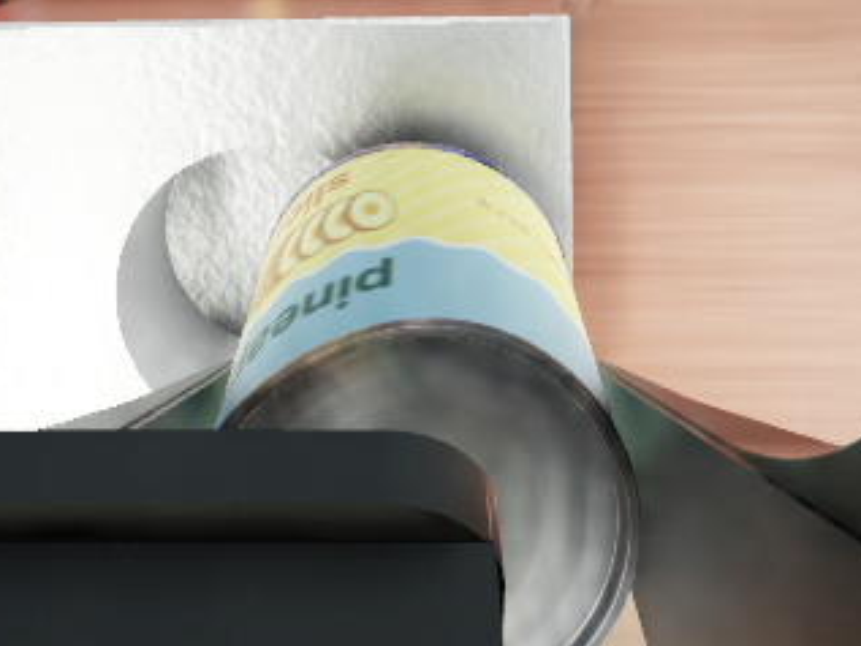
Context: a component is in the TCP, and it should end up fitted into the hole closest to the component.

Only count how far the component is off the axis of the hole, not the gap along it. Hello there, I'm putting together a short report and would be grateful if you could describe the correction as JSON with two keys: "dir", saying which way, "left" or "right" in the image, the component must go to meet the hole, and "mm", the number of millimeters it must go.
{"dir": "left", "mm": 31.4}
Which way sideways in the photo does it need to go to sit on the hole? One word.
left
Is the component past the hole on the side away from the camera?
No
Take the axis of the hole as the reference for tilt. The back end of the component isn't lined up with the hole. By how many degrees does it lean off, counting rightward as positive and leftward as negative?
+2°
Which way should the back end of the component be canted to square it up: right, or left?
It should be canted left.
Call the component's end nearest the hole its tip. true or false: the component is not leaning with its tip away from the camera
true
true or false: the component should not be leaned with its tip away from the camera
false
